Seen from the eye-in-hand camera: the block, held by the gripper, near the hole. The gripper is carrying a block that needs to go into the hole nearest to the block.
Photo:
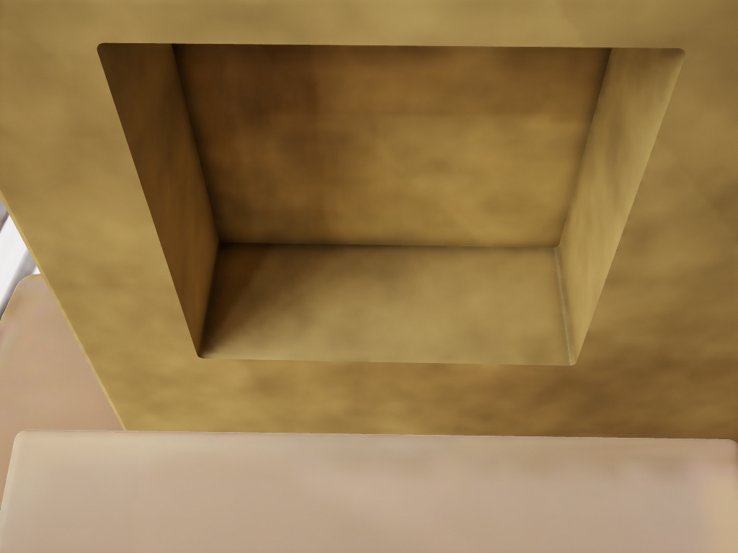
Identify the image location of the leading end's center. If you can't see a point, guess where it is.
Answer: (376, 498)
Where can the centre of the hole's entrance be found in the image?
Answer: (386, 239)
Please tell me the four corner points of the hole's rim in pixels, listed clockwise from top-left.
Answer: (94, 42), (688, 48), (575, 365), (198, 358)
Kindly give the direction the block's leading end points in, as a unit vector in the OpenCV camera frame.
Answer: [0.02, -0.91, 0.42]
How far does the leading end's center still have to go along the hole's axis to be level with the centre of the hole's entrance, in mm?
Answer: 34.8 mm
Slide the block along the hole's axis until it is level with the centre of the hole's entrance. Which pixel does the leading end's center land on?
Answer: (382, 257)
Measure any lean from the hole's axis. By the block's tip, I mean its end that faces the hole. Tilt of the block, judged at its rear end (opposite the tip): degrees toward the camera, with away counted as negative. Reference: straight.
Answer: -12°
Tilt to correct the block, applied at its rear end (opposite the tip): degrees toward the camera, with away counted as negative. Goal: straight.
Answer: 12°
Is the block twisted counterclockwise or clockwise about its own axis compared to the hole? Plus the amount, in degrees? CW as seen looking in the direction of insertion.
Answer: 0 degrees
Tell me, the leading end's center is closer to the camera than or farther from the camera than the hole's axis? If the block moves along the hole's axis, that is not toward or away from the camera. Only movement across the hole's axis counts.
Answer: Farther
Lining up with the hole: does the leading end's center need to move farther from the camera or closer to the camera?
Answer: Closer
